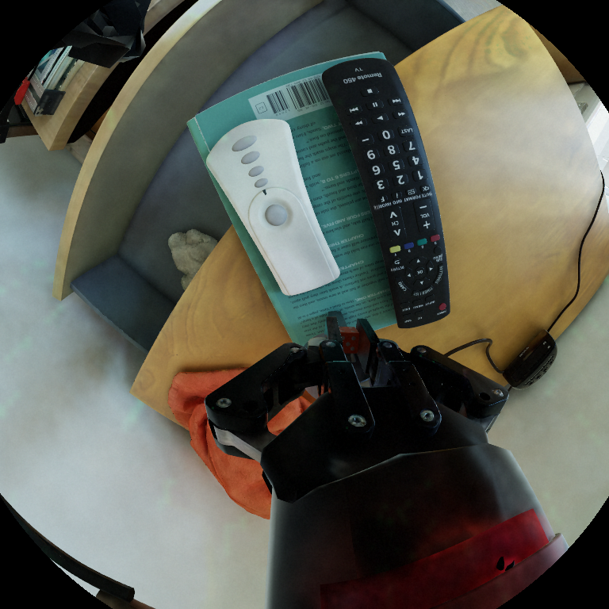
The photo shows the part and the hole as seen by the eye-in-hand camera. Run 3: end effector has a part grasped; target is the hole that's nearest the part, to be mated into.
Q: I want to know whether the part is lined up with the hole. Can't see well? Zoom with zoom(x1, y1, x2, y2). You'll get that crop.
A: zoom(300, 300, 400, 400)
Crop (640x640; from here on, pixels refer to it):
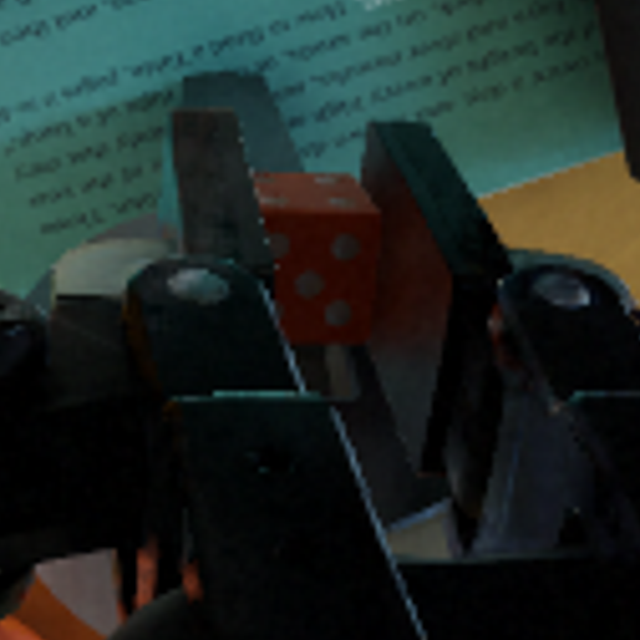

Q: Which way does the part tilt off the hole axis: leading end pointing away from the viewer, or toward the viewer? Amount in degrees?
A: toward, 18 degrees

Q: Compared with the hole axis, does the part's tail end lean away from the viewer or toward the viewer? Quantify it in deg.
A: away, 18 degrees

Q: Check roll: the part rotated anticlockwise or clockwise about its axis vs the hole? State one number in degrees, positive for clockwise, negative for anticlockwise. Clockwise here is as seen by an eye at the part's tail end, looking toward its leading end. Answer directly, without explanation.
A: -1

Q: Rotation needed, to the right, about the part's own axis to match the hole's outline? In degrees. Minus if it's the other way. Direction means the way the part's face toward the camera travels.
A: -1

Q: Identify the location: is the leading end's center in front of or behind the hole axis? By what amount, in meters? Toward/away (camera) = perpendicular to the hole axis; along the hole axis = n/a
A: behind, 0.0018 m

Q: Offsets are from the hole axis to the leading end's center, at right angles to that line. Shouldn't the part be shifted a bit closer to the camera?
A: Yes
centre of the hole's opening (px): (269, 348)
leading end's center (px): (289, 319)
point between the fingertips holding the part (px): (291, 198)
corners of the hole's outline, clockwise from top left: (191, 304), (331, 299), (352, 394), (200, 401)
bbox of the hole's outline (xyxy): [191, 299, 352, 401]
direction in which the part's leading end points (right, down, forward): [-0.04, 0.98, 0.21]
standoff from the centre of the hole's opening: 0.0028 m
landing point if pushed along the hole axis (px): (288, 338)
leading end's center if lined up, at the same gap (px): (270, 328)
